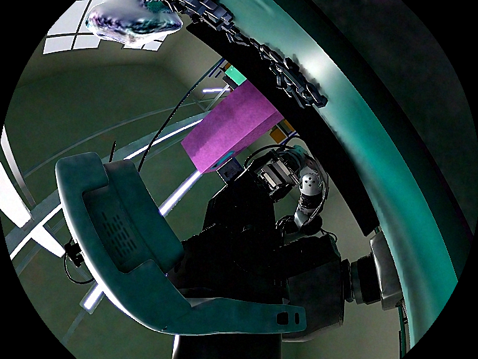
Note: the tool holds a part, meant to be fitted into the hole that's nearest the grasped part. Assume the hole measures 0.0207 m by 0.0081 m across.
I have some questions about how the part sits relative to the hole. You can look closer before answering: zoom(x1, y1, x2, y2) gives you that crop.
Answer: zoom(160, 130, 260, 230)
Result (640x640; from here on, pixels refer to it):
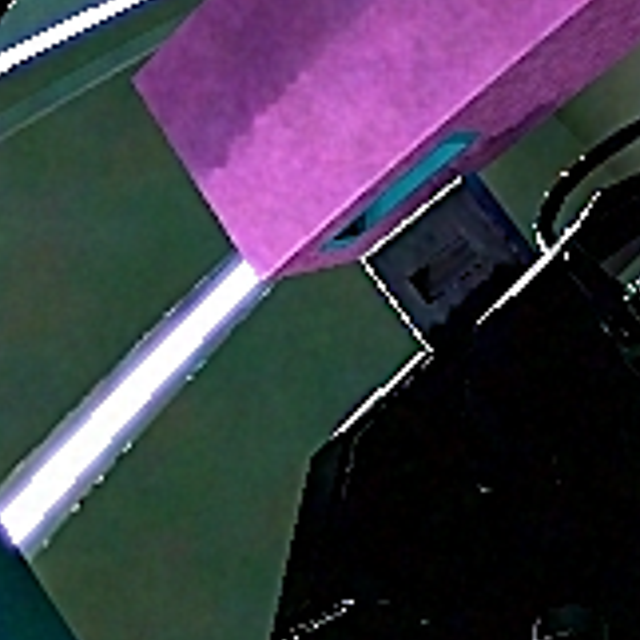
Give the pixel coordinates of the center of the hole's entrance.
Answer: (398, 192)
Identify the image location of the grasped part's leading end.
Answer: (416, 214)
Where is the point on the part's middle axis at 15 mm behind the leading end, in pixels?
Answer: (483, 304)
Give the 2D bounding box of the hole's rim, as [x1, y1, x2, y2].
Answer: [330, 143, 468, 241]
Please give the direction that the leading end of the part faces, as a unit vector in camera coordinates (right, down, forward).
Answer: [-0.60, -0.80, -0.04]
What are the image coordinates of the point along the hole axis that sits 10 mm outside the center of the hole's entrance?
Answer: (442, 254)
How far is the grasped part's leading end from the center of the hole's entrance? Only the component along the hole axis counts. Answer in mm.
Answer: 2.9 mm
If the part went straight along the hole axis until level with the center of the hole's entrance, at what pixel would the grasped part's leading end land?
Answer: (404, 196)
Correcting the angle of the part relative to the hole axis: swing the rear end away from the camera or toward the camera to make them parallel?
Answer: Toward
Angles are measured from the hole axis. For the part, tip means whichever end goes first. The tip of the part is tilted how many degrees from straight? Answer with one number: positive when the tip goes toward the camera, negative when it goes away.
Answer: +7°
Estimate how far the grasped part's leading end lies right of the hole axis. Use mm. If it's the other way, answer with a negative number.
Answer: +0.2
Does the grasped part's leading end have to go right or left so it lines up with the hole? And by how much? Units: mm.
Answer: Left, 0.2 mm
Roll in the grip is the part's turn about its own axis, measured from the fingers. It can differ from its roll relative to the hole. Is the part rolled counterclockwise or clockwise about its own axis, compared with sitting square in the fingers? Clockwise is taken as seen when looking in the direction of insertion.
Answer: Clockwise
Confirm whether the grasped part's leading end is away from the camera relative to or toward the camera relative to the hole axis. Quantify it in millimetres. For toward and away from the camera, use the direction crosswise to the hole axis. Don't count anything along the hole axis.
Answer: Unclear from this view: somewhere between 2.0 mm toward and 8.0 mm away. A closer look or another angle would help.
